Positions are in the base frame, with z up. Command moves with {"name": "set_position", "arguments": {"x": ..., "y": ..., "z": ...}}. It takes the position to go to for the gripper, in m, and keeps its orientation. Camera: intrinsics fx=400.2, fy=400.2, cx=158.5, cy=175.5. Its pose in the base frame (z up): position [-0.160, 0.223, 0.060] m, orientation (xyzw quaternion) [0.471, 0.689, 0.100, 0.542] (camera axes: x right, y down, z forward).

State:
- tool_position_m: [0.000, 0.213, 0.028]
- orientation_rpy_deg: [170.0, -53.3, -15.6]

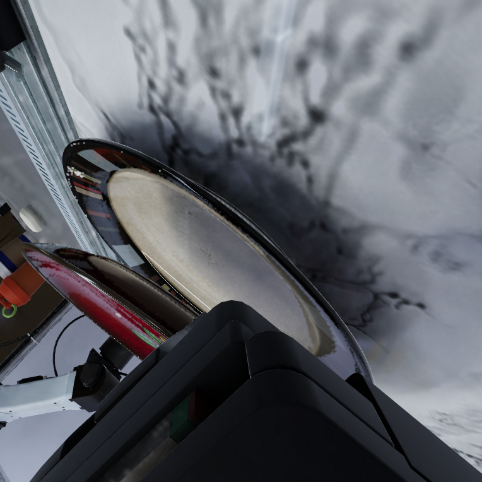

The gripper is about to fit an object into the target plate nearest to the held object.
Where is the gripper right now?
[0.000, 0.213, 0.028]
